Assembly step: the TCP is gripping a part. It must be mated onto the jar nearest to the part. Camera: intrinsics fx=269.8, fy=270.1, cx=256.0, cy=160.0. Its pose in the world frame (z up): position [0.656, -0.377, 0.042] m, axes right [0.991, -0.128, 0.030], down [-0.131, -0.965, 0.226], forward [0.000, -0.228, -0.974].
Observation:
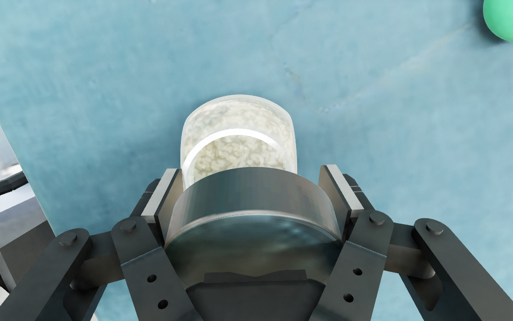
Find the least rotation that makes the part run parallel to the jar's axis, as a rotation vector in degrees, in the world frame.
[-28, 4, 0]

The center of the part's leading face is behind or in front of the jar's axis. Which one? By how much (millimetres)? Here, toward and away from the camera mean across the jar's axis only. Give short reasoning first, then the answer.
Leading end at [253, 223], jar at [238, 187]
Gap along the axis ≈ 29.4 mm
Pushed straight on, it lands at [252, 198]
Its miss has a component of 10.4 px away from the viewer
Scale that way ≈ 1.83 px/mm
Offset = 10.4 / 1.83 = 5.7 mm
Answer: Behind, 5.7 mm

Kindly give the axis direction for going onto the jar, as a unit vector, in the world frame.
[0.00, 0.00, -1.00]

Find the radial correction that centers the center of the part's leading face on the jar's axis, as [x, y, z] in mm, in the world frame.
[-6.4, 6.8, 0.0]

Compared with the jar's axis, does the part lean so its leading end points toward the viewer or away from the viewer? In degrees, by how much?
Toward, 28 deg
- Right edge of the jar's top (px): [297, 188]
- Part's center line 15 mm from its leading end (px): [254, 257]
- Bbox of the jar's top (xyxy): [179, 128, 297, 240]
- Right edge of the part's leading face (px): [331, 224]
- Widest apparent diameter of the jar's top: 118 px
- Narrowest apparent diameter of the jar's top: 111 px
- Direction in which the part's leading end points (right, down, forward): [-0.02, -0.66, 0.75]
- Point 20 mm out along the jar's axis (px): [236, 202]
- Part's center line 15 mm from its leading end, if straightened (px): [254, 242]
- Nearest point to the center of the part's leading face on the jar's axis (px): [236, 210]
